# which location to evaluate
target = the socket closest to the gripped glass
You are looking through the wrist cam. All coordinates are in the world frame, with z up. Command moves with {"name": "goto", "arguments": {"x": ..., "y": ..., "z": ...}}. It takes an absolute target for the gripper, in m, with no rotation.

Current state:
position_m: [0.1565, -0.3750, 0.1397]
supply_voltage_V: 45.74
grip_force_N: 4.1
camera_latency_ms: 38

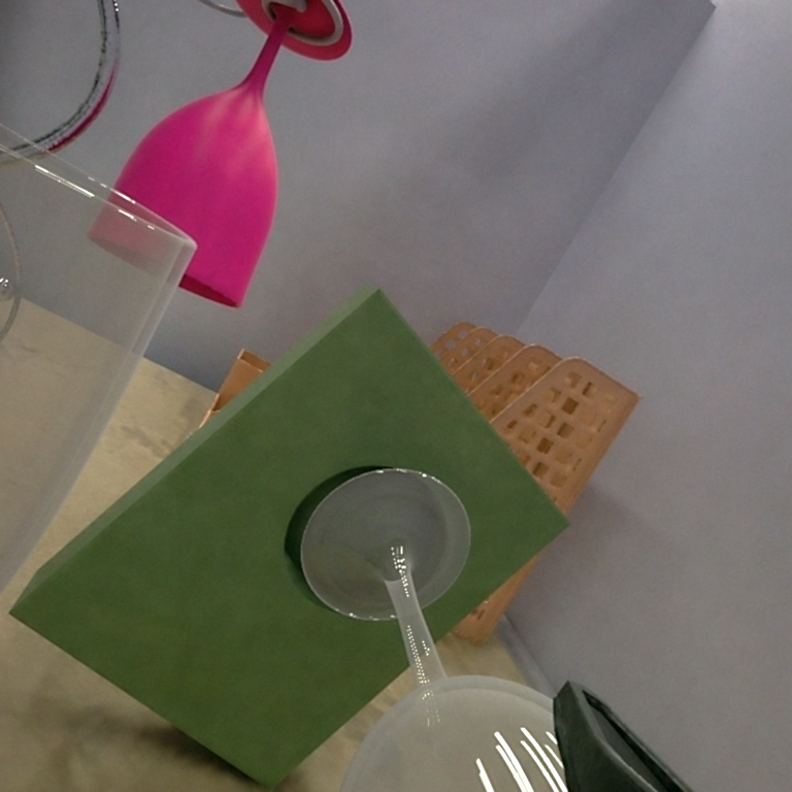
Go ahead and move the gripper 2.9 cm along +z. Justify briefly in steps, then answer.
Now at [0.1565, -0.3750, 0.1397]
Move by [0.0000, 0.0000, 0.0290]
x: 0.1565 + 0.0000 = 0.1565
y: -0.3750 + 0.0000 = -0.3750
z: 0.1397 + 0.0290 = 0.1687
So: {"name": "goto", "arguments": {"x": 0.1565, "y": -0.3750, "z": 0.1687}}
